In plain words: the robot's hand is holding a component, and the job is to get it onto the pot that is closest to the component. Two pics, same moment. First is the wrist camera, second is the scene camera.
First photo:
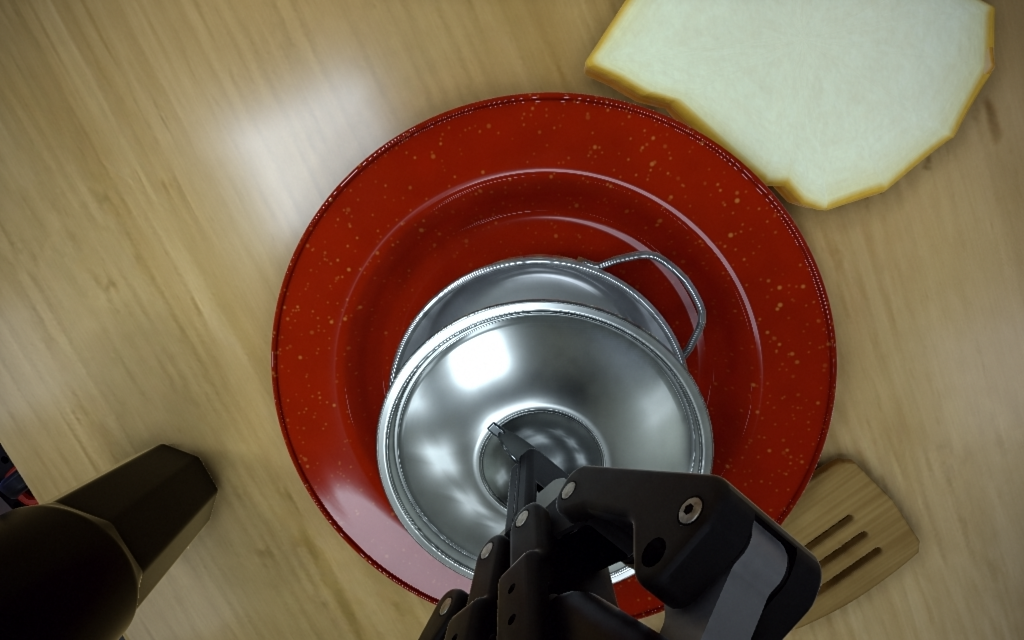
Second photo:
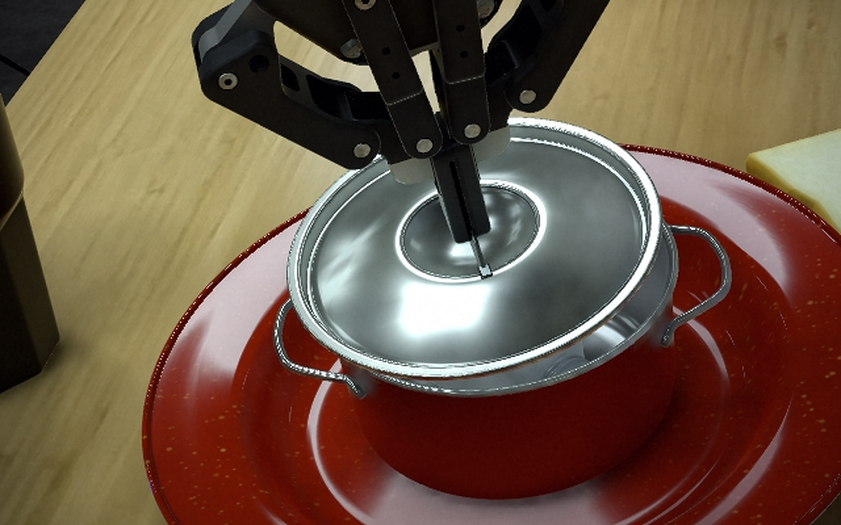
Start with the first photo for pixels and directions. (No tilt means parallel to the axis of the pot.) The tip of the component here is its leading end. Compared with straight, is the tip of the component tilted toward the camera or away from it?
The tip is tilted 5° toward the camera.
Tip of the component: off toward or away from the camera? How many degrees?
Toward, 5°
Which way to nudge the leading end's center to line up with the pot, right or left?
Left
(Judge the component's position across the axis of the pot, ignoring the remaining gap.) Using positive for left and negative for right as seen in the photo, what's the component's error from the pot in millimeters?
-2 mm
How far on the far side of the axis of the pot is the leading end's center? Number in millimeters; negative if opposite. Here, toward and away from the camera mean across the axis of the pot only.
+10
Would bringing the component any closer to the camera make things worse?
No
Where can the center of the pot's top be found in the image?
(537, 409)
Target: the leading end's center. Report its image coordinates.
(542, 452)
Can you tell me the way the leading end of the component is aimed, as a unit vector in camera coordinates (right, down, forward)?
[0.05, -0.31, 0.95]
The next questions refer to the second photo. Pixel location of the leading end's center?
(474, 250)
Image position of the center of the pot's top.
(494, 269)
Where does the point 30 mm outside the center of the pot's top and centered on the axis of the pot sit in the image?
(482, 197)
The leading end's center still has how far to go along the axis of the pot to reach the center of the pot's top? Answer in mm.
16 mm
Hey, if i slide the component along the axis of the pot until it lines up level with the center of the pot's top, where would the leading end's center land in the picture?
(481, 289)
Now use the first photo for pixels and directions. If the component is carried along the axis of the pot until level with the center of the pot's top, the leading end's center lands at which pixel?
(542, 434)
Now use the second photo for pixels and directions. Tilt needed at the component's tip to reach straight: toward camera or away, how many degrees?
Toward, 4°
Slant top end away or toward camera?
away
